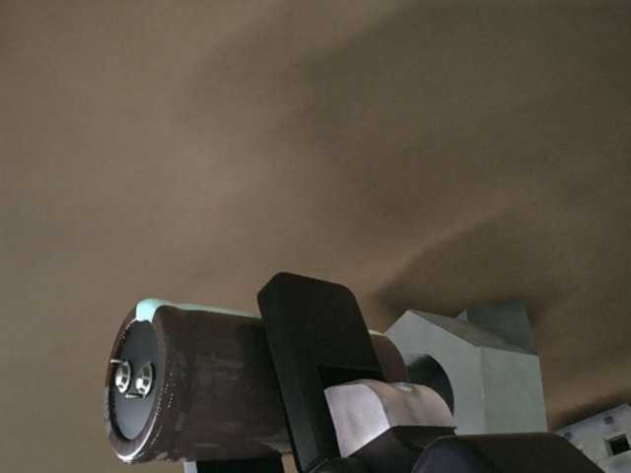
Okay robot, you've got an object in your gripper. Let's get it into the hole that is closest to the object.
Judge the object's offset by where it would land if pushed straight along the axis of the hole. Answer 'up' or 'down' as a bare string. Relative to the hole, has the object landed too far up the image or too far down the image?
up
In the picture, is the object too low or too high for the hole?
It's too high in the picture.
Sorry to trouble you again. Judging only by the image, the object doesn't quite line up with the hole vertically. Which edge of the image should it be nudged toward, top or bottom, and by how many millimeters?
Bottom, 2.7 mm
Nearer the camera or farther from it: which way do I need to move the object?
Farther from it.
